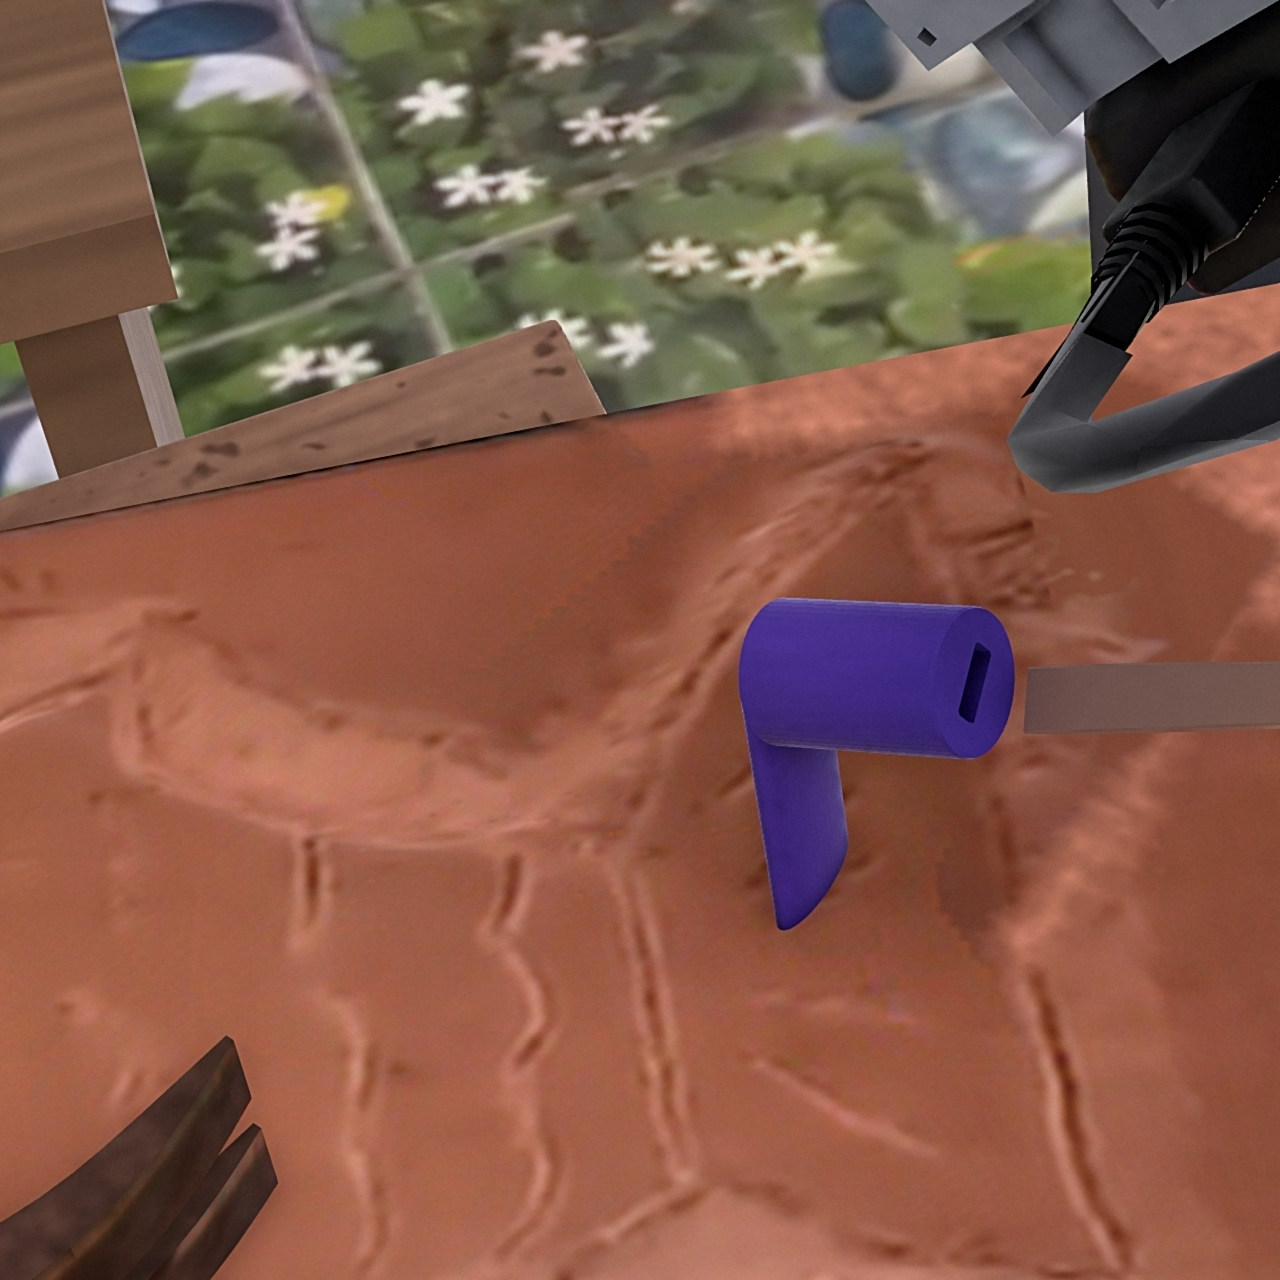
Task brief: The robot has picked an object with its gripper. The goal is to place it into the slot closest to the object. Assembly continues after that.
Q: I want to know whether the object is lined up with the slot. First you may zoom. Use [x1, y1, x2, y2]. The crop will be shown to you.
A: [830, 380, 1280, 830]
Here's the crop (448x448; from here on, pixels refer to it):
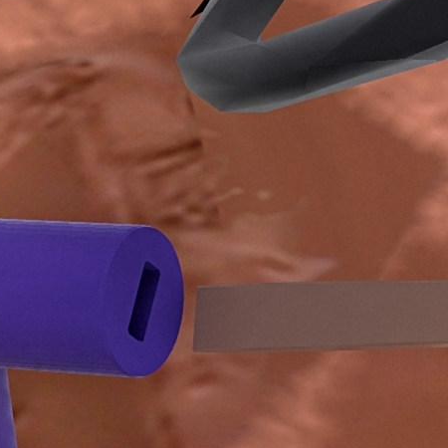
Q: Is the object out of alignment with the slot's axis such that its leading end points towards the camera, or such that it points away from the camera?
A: Away
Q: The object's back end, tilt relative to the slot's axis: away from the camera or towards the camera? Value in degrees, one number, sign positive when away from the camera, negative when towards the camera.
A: -3.0
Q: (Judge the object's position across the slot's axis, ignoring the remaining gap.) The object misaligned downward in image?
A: Yes
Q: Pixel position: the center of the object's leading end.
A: [196, 318]
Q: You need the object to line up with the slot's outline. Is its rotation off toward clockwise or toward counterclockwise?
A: It's off toward counterclockwise.
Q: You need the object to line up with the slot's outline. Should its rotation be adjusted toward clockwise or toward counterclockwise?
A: It should be adjusted toward clockwise.
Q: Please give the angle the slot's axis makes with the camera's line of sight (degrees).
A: 57.7°
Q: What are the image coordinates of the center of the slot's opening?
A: [144, 301]
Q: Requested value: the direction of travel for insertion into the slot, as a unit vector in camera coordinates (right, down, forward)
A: [-0.79, -0.04, 0.61]
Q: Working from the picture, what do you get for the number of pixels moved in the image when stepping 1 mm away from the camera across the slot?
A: 4.5
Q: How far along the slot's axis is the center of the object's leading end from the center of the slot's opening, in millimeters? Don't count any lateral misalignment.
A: 2.6 mm
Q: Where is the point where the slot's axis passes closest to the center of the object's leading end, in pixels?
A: [163, 302]
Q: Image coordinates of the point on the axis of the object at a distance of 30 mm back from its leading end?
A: [414, 314]
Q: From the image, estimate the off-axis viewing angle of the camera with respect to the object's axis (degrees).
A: 55.6°
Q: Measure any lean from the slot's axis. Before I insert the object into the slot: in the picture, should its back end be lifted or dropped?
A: Dropped
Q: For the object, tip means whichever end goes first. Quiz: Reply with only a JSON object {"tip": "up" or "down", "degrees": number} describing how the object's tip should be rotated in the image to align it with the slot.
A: {"tip": "up", "degrees": 3.9}
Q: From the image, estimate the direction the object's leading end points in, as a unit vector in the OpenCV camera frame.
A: [-0.76, 0.03, 0.65]
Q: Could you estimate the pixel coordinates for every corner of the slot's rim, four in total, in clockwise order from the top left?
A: [145, 259], [161, 271], [142, 344], [127, 332]
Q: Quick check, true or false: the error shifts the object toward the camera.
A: False
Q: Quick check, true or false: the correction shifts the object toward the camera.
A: True
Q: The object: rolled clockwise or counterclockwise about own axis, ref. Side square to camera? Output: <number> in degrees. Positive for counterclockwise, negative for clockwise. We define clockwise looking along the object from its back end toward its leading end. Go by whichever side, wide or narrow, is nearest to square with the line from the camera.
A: -9.4
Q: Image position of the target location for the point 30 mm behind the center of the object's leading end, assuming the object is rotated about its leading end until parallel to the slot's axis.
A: [421, 332]
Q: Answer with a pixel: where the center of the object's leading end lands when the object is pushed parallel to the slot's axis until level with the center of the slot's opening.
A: [177, 317]
